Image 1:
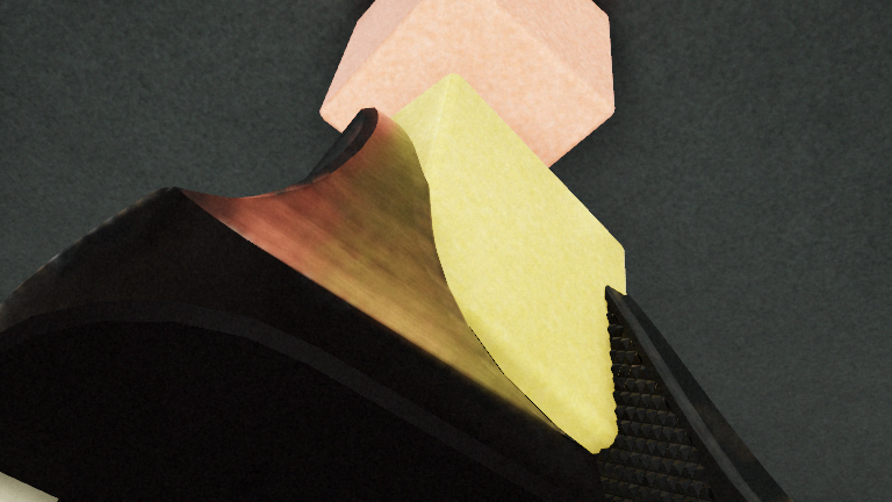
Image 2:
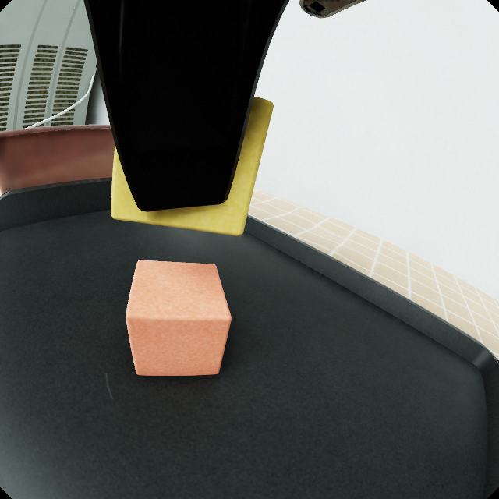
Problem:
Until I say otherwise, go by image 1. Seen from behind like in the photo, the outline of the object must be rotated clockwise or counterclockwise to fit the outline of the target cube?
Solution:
counterclockwise
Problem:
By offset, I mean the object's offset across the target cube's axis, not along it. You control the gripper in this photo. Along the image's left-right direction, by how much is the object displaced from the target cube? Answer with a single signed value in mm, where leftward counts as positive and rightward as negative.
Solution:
-0.6 mm
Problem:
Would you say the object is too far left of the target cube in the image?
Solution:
No
